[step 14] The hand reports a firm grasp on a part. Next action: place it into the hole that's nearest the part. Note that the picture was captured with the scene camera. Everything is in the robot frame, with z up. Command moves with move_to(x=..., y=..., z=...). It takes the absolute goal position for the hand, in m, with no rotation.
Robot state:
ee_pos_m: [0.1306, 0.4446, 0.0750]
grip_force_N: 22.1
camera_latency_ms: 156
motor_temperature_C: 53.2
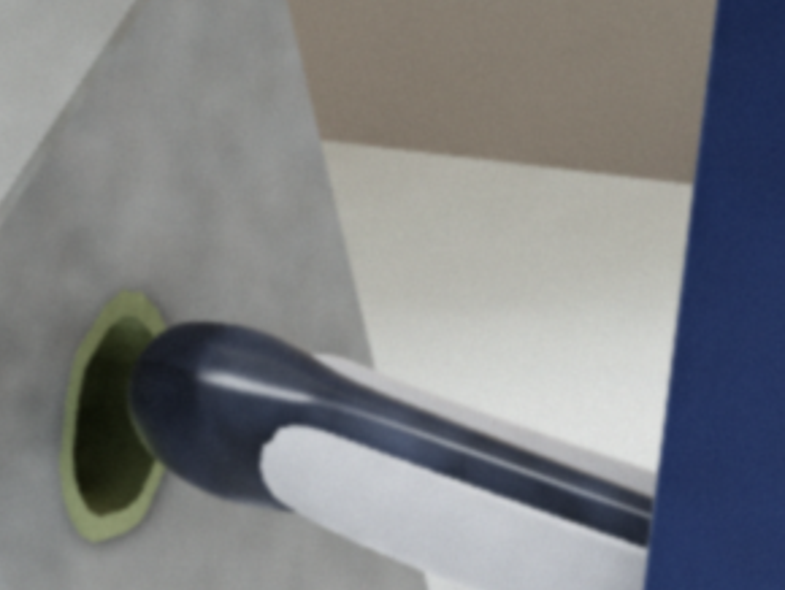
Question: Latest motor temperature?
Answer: 53.2 C
